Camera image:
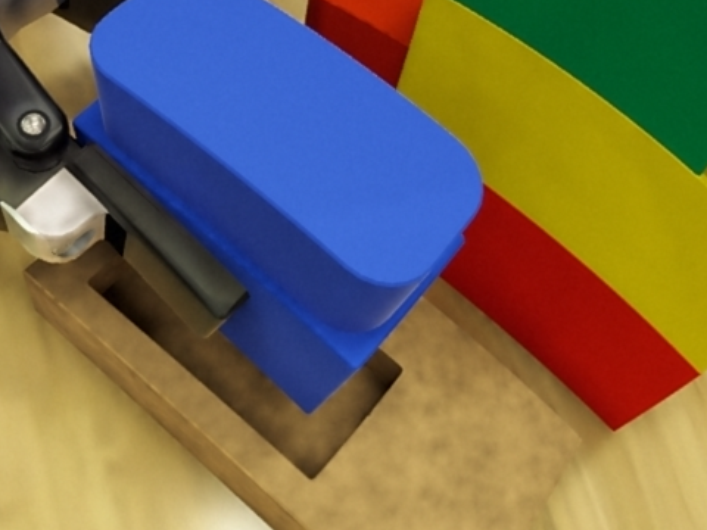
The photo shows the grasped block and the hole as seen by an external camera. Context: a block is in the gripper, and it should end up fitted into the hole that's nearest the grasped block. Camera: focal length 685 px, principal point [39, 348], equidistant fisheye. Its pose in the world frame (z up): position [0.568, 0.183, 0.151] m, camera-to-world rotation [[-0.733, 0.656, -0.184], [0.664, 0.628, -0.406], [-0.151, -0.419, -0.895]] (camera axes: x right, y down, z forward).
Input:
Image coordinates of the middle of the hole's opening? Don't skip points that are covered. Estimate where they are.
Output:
[245, 324]
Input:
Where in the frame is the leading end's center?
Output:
[247, 261]
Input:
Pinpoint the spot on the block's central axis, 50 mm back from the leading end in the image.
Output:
[277, 132]
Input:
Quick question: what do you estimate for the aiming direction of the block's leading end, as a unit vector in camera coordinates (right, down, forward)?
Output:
[0.19, 0.27, 0.95]
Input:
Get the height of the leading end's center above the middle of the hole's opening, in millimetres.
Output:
6.3 mm
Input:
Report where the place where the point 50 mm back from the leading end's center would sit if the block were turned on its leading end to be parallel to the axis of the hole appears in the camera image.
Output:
[279, 92]
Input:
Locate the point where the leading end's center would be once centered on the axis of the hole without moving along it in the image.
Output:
[248, 310]
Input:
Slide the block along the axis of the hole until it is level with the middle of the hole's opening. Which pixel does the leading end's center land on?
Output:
[244, 277]
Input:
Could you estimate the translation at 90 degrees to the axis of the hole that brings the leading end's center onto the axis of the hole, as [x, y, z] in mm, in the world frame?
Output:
[9.0, 7.7, 0.0]
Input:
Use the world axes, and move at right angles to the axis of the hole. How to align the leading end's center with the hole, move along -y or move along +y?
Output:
+y
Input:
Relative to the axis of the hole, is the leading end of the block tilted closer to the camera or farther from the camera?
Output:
Farther
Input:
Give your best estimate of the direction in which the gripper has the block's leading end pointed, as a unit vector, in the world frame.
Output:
[-0.13, -0.09, -0.99]
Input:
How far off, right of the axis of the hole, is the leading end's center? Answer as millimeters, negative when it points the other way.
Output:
-2.5
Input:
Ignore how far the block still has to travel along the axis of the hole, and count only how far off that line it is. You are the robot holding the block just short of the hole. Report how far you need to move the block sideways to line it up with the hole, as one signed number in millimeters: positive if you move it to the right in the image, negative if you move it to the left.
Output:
+2.5 mm
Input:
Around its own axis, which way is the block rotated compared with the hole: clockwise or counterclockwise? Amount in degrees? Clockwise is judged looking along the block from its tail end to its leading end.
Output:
Clockwise, 1°
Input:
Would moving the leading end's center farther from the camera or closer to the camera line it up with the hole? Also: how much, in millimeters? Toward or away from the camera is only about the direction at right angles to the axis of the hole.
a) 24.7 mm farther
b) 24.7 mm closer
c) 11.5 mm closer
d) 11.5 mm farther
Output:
c
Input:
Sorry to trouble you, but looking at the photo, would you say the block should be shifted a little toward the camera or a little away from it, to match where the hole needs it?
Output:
toward
